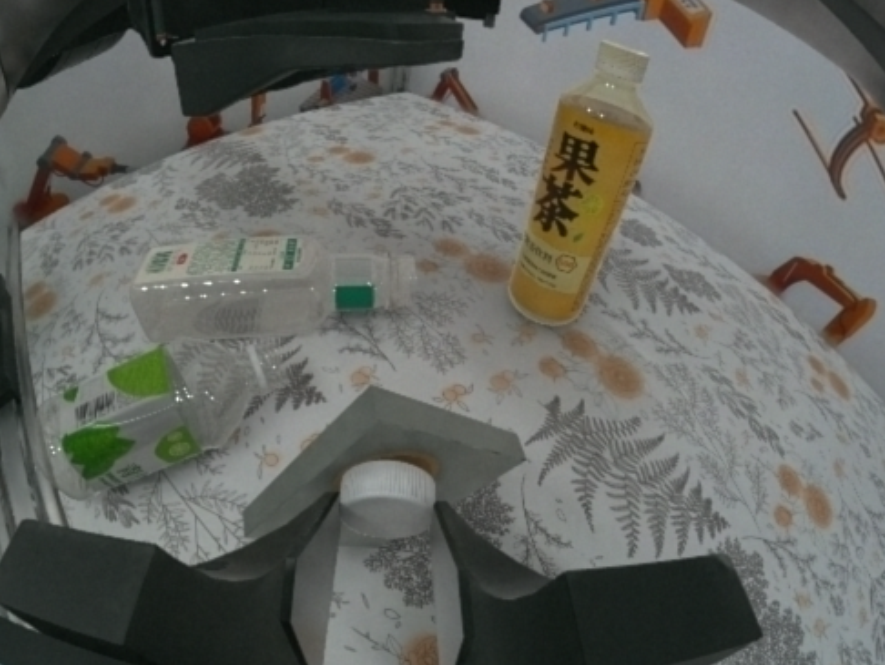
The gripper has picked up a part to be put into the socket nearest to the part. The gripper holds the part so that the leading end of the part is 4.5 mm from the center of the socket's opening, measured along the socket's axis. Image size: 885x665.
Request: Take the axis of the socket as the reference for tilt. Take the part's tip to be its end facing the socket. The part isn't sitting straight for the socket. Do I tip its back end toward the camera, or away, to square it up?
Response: Away
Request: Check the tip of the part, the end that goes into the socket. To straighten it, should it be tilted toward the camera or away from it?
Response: Toward the camera
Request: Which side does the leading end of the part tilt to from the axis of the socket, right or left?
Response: Right
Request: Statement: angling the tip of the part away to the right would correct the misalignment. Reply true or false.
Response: false
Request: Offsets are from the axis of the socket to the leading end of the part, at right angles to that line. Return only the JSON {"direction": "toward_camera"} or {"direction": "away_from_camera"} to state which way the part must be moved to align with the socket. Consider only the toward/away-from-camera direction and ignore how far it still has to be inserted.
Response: {"direction": "away_from_camera"}
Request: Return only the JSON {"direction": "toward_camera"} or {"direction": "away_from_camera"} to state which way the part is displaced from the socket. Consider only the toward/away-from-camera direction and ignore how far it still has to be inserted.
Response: {"direction": "toward_camera"}
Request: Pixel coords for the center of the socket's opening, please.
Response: (386, 478)
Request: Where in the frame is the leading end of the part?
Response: (388, 486)
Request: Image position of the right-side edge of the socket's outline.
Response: (432, 469)
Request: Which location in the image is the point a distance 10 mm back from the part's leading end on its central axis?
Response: (386, 511)
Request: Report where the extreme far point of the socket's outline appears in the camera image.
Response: (390, 496)
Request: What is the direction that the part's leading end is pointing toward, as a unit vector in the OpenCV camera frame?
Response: [0.01, -0.75, 0.67]
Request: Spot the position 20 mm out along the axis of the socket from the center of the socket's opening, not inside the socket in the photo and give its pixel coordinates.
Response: (397, 530)
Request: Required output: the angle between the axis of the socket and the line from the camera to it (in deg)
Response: 65°
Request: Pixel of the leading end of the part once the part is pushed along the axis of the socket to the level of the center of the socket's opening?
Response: (385, 475)
